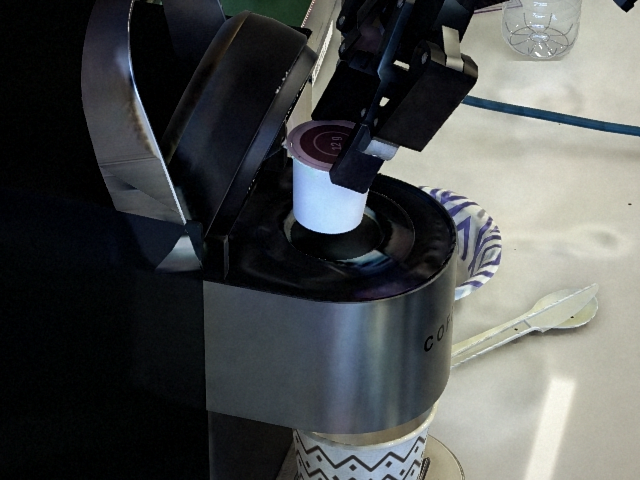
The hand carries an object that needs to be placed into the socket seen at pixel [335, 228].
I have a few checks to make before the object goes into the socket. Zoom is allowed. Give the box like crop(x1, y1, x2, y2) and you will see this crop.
crop(210, 70, 430, 290)
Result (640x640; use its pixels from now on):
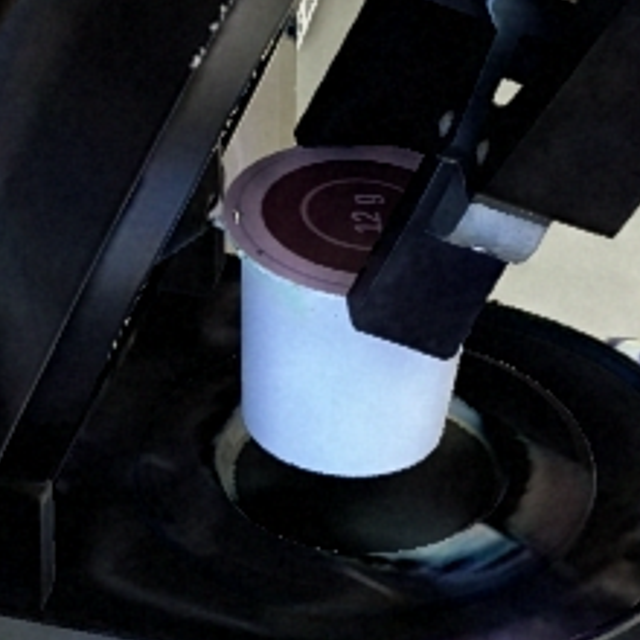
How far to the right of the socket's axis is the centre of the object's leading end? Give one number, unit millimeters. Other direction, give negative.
-4.2
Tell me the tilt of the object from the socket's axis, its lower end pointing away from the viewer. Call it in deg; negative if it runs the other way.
-1
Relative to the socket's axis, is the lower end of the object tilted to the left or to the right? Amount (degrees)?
4° left
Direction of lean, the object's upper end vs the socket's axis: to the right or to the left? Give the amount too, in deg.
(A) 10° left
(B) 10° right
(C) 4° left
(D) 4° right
D
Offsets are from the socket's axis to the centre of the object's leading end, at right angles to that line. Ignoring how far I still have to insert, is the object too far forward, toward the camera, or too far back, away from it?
It's too far forward.
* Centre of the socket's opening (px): [364, 460]
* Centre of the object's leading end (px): [342, 420]
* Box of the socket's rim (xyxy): [216, 373, 512, 550]
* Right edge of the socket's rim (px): [513, 463]
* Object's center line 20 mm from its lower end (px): [352, 329]
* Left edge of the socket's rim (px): [215, 457]
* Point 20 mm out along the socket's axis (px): [366, 371]
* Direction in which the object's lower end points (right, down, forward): [-0.09, 0.81, 0.58]
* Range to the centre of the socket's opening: 114.8 cm
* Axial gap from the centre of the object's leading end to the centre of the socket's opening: 10.2 mm
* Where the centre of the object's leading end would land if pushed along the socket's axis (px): [341, 465]
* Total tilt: 4°
